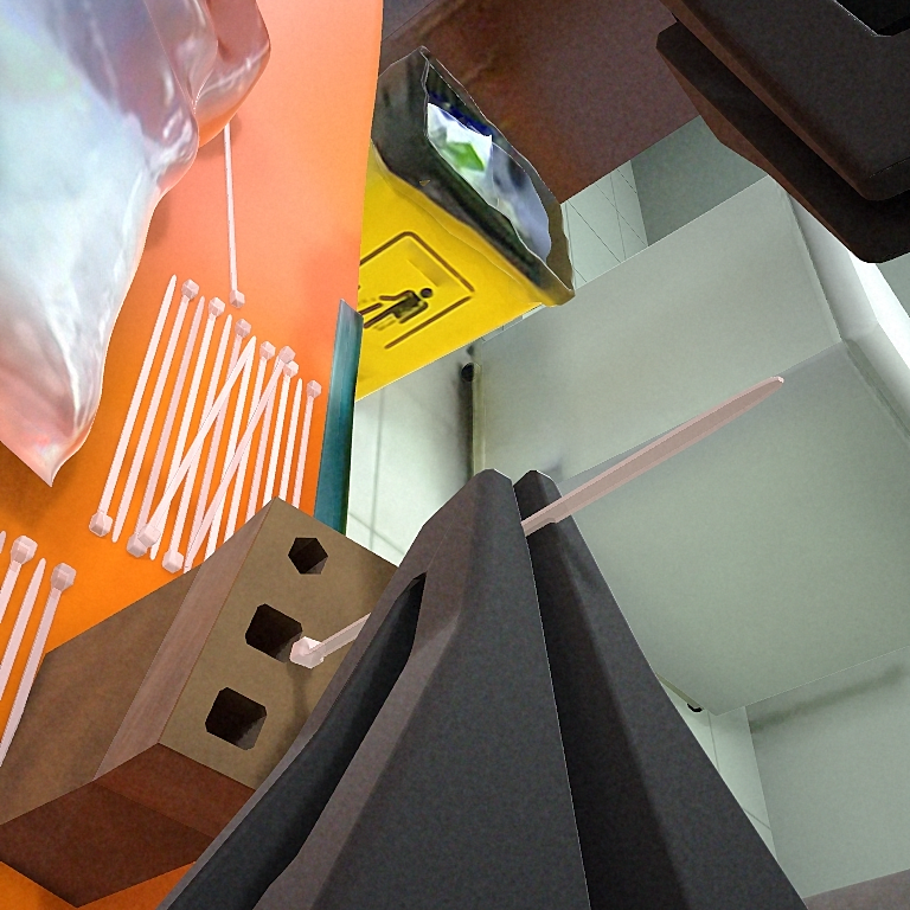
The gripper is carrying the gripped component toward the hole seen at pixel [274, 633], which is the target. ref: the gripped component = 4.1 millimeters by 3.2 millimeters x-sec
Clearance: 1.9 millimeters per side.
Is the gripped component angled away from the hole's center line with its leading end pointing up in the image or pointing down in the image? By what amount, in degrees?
0 degrees

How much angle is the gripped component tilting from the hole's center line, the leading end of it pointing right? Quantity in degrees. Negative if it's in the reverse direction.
1

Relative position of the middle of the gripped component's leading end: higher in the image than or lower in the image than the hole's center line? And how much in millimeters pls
3 mm lower

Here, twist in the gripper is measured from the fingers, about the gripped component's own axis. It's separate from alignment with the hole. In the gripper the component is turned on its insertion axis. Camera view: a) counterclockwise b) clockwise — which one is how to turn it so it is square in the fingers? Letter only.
b

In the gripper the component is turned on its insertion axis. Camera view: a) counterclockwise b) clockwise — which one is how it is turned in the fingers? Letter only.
a

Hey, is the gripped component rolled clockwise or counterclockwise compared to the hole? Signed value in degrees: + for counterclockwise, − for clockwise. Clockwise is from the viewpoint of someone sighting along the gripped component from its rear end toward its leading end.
8

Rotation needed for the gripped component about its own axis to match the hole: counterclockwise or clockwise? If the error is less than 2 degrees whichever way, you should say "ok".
Clockwise

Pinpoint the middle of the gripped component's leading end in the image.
(302, 656)

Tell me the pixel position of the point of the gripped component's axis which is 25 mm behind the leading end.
(375, 611)

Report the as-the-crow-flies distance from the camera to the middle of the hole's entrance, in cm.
16.7 cm

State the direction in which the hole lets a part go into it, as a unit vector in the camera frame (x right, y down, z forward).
[-0.51, 0.38, 0.77]

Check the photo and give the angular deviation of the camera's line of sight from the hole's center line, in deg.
26

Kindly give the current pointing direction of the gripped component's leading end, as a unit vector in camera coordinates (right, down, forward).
[-0.50, 0.38, 0.78]

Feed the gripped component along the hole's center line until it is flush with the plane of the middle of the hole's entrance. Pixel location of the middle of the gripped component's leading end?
(299, 657)

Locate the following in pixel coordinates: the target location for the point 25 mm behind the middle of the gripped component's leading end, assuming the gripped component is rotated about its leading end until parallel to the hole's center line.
(377, 611)

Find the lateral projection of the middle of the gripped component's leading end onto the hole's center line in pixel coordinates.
(276, 631)
